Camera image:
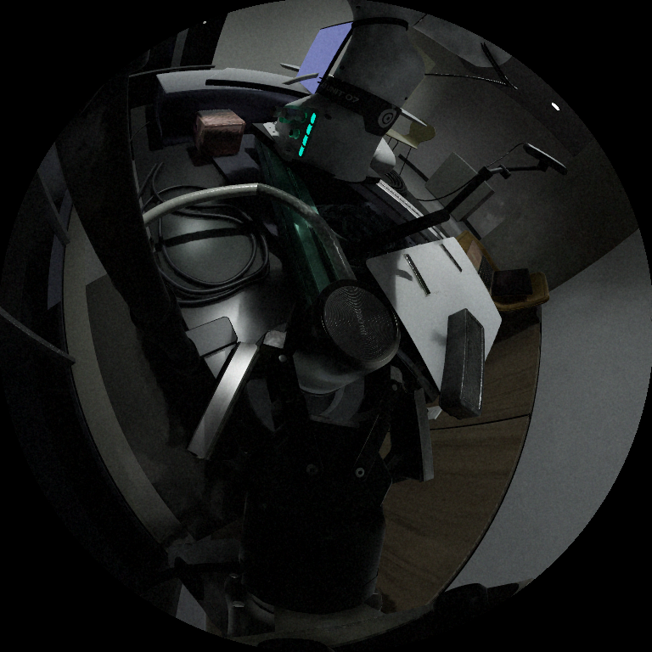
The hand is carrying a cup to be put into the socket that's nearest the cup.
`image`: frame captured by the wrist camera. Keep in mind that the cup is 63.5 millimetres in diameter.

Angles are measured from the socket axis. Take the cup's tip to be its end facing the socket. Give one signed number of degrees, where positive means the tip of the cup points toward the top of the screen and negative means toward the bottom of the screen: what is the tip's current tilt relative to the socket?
-2
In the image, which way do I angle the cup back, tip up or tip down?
Tip up
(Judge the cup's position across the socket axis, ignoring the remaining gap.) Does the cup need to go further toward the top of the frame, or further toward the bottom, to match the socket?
Further toward the bottom
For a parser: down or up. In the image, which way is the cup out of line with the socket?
up
